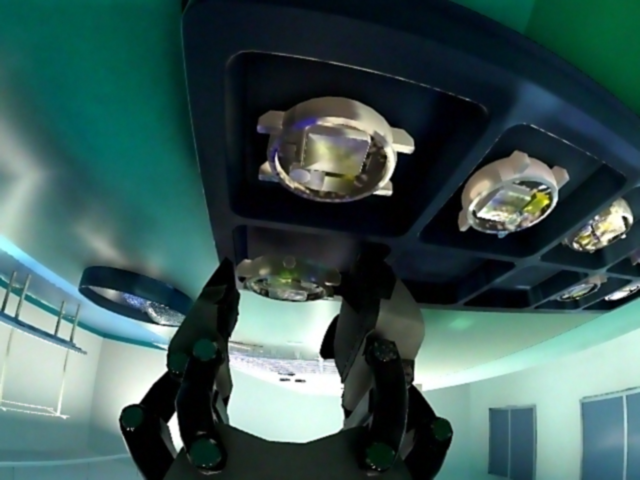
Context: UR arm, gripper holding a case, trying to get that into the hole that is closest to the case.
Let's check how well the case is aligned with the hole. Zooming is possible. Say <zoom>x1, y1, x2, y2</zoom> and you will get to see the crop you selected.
<zoom>150, 50, 530, 430</zoom>
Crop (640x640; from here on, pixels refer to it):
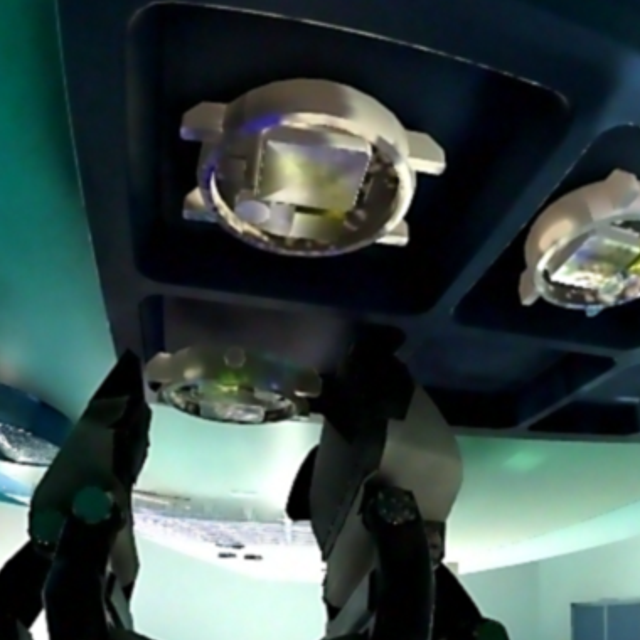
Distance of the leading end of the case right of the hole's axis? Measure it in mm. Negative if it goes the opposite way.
-6.3
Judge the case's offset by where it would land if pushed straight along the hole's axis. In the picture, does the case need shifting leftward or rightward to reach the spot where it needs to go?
It needs shifting rightward.
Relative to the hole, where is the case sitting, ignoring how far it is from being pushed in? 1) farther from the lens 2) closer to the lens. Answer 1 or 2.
2
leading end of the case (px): (235, 369)
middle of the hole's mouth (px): (259, 367)
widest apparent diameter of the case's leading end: 137 px
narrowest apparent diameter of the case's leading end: 51 px
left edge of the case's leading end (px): (167, 362)
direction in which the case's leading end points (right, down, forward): [0.06, -0.89, 0.45]
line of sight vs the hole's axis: 66 degrees
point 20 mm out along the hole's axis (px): (254, 439)
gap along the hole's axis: 2.4 mm
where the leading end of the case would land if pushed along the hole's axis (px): (236, 361)
